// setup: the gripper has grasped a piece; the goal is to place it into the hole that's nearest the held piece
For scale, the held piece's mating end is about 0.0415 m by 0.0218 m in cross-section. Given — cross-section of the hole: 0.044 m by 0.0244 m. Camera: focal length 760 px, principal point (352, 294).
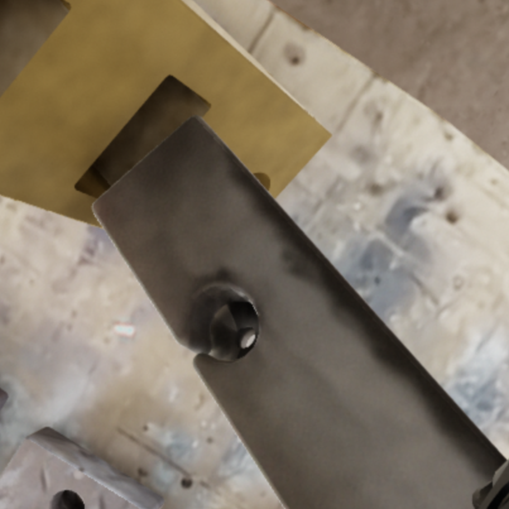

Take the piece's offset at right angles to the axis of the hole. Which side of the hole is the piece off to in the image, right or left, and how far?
Left, 2.9 mm
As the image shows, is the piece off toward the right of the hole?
No
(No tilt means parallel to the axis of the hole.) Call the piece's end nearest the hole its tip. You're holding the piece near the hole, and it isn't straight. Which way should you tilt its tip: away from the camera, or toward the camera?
toward
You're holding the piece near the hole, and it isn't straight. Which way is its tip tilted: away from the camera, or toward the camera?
away
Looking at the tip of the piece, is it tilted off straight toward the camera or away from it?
Away
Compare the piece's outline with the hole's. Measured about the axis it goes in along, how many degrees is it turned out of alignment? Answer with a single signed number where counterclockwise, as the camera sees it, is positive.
-8.5 degrees
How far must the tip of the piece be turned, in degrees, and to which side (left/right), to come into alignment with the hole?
2.7 degrees, left
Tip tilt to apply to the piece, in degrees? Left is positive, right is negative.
+2.7°
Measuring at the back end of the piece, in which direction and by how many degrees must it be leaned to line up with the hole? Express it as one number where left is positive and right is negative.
-2.7°
